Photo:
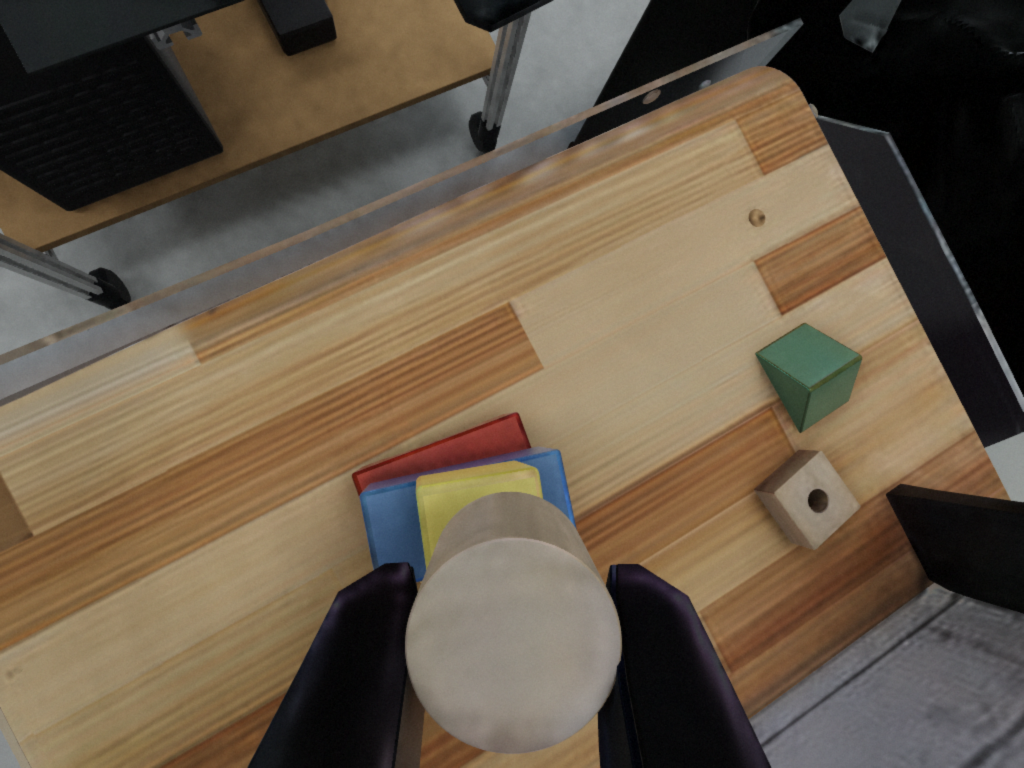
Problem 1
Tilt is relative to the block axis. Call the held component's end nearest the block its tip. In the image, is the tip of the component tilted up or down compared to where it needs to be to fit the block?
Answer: up

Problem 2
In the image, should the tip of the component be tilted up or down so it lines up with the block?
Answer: down

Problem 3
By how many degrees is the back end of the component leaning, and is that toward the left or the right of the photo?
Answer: 8°, toward the left.

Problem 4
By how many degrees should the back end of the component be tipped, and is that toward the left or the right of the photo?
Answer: 8°, toward the right.
